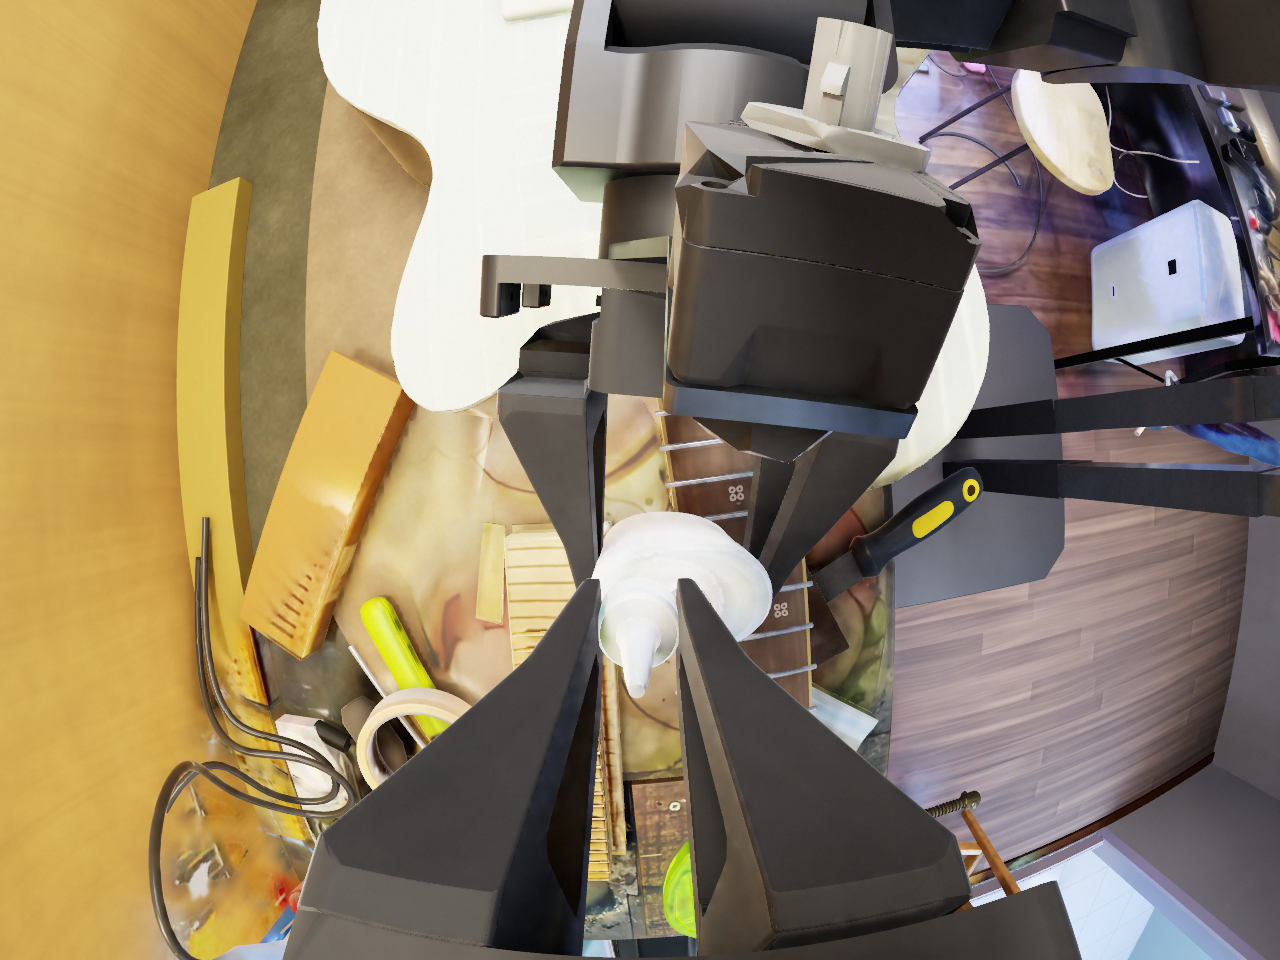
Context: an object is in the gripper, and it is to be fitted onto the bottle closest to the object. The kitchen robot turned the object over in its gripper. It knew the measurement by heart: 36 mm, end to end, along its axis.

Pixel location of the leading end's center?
(638, 614)
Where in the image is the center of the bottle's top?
(685, 613)
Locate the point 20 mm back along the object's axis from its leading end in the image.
(637, 652)
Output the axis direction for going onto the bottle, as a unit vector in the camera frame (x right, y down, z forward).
[0.00, -0.04, 1.00]
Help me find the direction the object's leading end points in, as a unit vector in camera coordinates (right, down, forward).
[0.01, -0.09, 1.00]
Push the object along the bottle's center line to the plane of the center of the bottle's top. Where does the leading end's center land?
(639, 611)
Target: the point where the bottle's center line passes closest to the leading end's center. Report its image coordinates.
(686, 617)
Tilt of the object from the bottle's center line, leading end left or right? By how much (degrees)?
right, 1°
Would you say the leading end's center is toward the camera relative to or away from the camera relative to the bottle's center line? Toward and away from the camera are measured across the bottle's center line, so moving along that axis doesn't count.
toward
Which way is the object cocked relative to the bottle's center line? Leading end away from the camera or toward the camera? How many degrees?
toward, 3°
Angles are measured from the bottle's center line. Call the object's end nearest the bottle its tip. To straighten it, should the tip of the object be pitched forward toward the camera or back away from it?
The tip should be pitched back away from the camera.
